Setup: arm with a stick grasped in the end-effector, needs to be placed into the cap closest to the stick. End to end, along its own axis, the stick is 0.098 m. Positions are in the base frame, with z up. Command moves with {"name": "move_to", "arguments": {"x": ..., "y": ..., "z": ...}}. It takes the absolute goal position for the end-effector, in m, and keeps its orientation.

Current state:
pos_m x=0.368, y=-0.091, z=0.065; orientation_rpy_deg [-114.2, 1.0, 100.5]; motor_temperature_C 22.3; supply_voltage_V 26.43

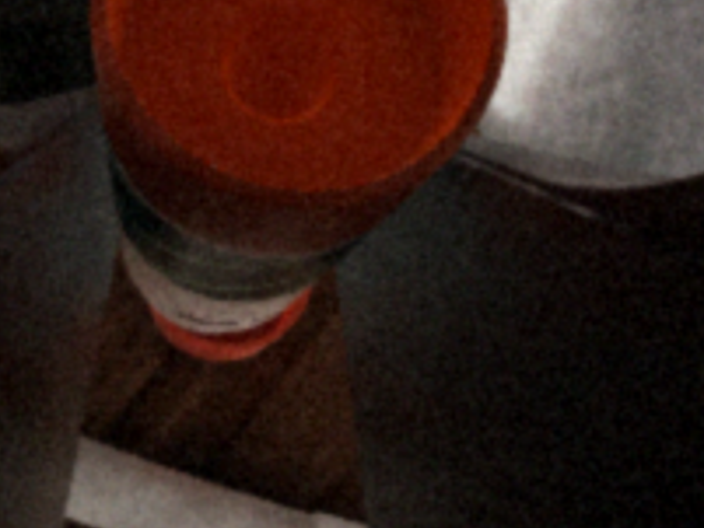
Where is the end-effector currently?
x=0.368, y=-0.091, z=0.065

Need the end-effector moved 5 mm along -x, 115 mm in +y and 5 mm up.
{"name": "move_to", "arguments": {"x": 0.363, "y": 0.024, "z": 0.070}}

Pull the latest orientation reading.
[-114.2, 1.0, 100.5]
